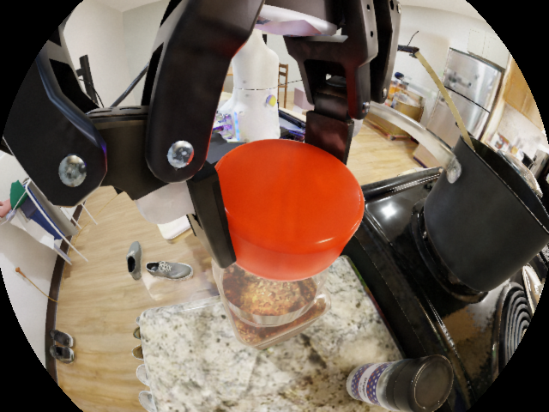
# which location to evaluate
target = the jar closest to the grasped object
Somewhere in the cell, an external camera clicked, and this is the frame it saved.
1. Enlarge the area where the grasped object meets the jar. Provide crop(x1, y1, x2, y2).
crop(150, 90, 370, 310)
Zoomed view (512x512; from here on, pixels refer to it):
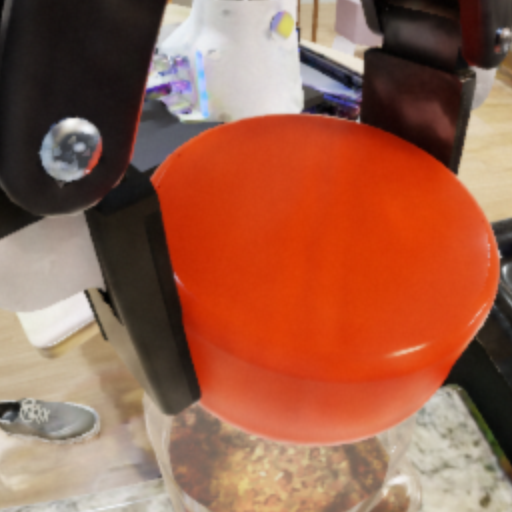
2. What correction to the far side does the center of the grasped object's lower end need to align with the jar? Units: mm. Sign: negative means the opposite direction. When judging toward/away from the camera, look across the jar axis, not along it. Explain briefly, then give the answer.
Leading end at [307, 295], jar at [280, 389]
Gap along the axis ≈ 11.3 mm
Pushed straight on, it lands at [304, 331]
Its miss has a component of 59.3 px to the far side
Scale that way ≈ 4.38 px/mm
Offset = 59.3 / 4.38 = 13.5 mm
Answer: -13.5
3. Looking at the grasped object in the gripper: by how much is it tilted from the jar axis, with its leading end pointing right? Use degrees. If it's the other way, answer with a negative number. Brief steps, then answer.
Leading end at [307, 295]
20 mm back along its center line: [327, 212]
If it were straight, that would be at [316, 207]
The difference has a component of 11.6 px right
At about 6.7 px/mm, that's 11.6 / 6.7 = 1.7 mm
Its upper end leans asin(1.7 / 20) = 5° that way, so its leading end points left
Answer: -5
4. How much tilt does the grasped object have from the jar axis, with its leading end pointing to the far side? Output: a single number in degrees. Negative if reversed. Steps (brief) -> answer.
Leading end at [307, 295]
20 mm back along its center line: [327, 212]
If it were straight, that would be at [316, 207]
The difference has a component of 3.6 px to the near side
At about 4.11 px/mm, that's 3.6 / 4.11 = 0.9 mm
Its upper end leans asin(0.9 / 20) = 3° that way, so its leading end points to the far side
Answer: +3
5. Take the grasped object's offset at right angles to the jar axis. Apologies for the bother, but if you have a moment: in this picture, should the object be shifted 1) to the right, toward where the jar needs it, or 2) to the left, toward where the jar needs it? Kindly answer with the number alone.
2
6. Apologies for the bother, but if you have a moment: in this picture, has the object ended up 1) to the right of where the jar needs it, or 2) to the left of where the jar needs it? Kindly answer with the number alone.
1
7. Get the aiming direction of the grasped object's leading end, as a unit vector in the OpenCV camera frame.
[-0.12, 0.66, 0.75]
